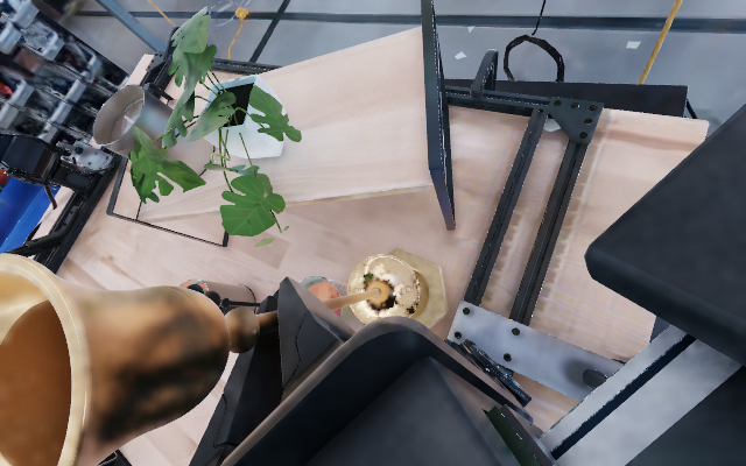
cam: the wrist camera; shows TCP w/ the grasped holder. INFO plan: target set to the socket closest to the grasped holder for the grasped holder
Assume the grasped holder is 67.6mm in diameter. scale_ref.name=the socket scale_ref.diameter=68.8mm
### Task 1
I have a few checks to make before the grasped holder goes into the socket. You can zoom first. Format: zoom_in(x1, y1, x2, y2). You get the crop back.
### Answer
zoom_in(80, 60, 440, 420)
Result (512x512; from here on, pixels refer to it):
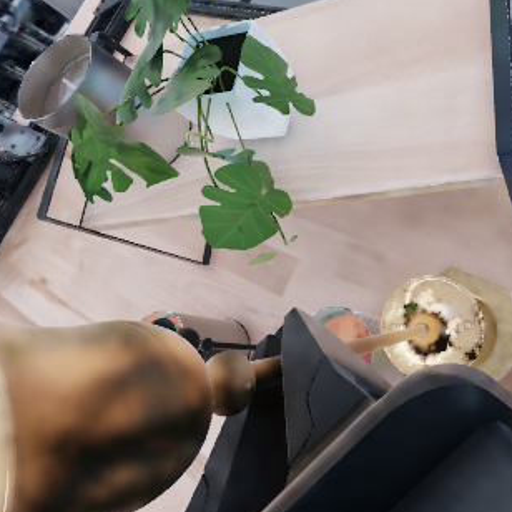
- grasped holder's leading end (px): x=431, y=327
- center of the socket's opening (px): x=456, y=330
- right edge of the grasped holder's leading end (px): x=484, y=325
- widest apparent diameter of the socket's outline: 82 px
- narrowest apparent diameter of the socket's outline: 79 px
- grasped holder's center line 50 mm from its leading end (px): x=414, y=332
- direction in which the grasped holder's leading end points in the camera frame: [0.22, 0.15, 0.96]

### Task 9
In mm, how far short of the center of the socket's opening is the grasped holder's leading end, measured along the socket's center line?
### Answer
Can't tell exactly when looking along the axis: probably 81 to 118 mm. A side view would settle it.
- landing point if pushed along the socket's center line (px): x=460, y=337

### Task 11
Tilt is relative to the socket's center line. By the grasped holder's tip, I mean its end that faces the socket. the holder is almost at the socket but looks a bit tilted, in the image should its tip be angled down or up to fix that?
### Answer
its tip should be angled down.

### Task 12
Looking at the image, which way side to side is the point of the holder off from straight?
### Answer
Left

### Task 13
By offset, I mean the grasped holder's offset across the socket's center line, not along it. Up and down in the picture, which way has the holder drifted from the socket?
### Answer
Down

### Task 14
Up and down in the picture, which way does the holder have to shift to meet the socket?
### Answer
Up

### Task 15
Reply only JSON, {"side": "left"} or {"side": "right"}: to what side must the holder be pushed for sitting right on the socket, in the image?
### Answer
{"side": "left"}

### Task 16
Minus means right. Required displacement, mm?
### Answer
3 mm
